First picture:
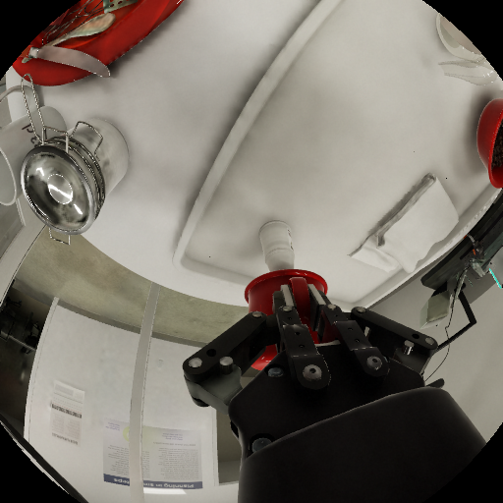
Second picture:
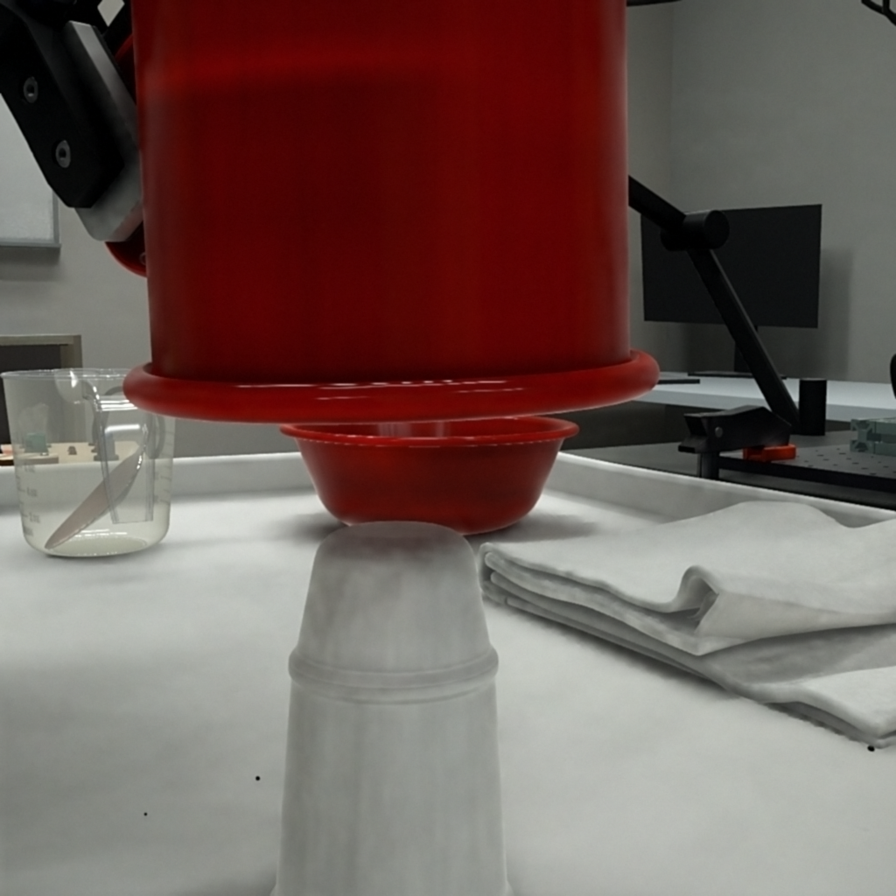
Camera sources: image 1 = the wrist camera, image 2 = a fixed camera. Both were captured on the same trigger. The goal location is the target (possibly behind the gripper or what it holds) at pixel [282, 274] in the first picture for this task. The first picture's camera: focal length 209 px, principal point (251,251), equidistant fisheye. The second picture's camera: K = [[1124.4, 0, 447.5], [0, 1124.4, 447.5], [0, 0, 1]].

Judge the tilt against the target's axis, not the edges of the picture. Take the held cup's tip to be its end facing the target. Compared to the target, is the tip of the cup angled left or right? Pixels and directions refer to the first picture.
Right.
